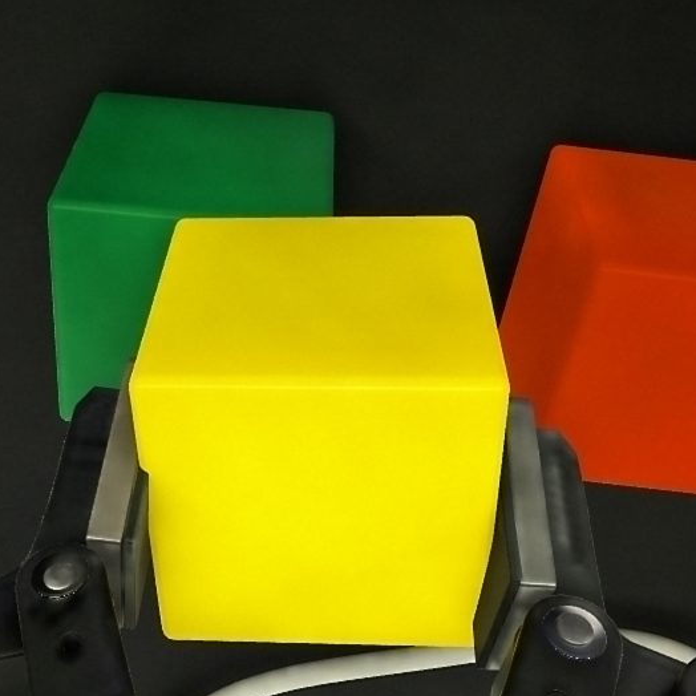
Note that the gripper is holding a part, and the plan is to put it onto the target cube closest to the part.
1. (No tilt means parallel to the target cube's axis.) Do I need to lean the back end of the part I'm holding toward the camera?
No.
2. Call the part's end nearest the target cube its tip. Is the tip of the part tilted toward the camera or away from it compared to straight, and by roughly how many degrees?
Away from the camera, 3°
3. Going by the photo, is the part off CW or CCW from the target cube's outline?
It's off 7° CCW.
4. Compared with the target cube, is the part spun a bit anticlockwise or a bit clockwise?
anticlockwise
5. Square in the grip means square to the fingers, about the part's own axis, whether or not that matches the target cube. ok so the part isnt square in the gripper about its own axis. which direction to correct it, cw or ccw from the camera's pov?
cw
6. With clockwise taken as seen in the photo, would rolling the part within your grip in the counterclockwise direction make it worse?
Yes
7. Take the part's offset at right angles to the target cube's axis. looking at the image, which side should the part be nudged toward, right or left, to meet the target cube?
left
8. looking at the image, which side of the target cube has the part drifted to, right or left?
right
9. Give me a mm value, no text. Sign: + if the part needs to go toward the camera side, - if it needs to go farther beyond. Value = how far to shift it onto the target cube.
-5.0
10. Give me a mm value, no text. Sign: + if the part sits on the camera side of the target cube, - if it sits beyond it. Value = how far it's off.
5.0
